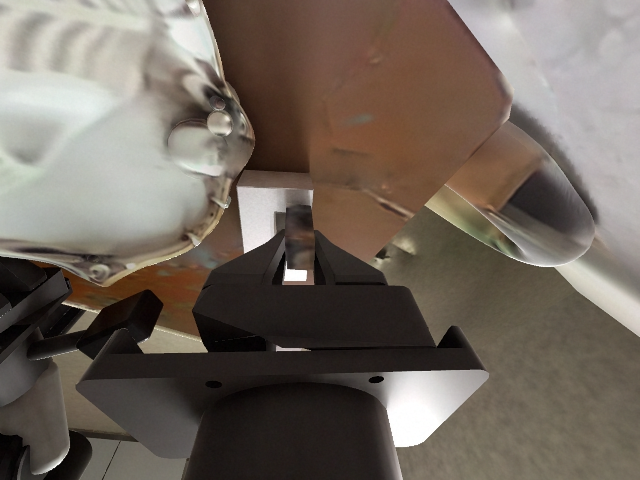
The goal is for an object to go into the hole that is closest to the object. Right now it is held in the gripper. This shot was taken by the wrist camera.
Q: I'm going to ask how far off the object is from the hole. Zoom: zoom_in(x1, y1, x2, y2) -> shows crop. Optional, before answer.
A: zoom_in(240, 160, 360, 280)
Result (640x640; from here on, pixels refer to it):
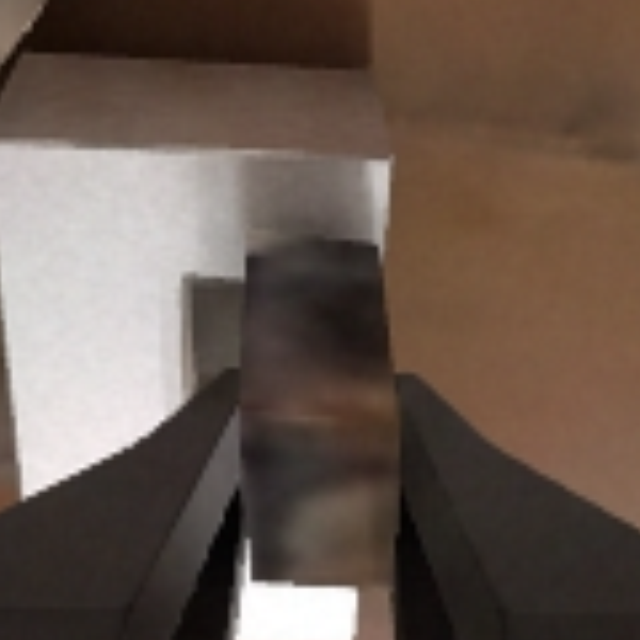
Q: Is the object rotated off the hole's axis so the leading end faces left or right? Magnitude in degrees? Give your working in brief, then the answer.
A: Leading end at (312, 325)
30 mm back along its center line: (321, 444)
If it were straight, that would be at (320, 451)
The difference has a component of 1.0 px right
At about 8.51 px/mm, that's 1.0 / 8.51 = 0.1 mm
Its rear end leans asin(0.1 / 30) = 0° that way
Answer: 0 degrees
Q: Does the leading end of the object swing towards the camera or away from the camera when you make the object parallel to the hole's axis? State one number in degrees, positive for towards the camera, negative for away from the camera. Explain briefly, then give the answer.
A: If it were straight, the object would be seen about 30° from end-on
It's seen about 28° from end-on
Its rear end leans 30 - 28 = 2° towards the camera, so its leading end points away from the camera
Answer: +2
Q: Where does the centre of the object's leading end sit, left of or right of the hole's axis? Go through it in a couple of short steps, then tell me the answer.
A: Leading end at (312, 325), hole at (258, 377)
Gap along the axis ≈ 1.1 mm
Pushed straight in, it lands at (311, 322)
Its miss has a component of 54.9 px right
Scale that way ≈ 7.19 px/mm
Offset = 54.9 / 7.19 = 7.6 mm
Answer: right
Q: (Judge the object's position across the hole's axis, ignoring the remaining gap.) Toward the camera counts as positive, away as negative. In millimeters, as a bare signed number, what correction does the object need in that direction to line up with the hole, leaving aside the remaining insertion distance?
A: -8.8
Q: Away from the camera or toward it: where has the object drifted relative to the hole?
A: Toward it
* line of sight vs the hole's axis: 32 degrees
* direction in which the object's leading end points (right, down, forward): [-0.11, -0.53, 0.84]
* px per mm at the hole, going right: 7.1
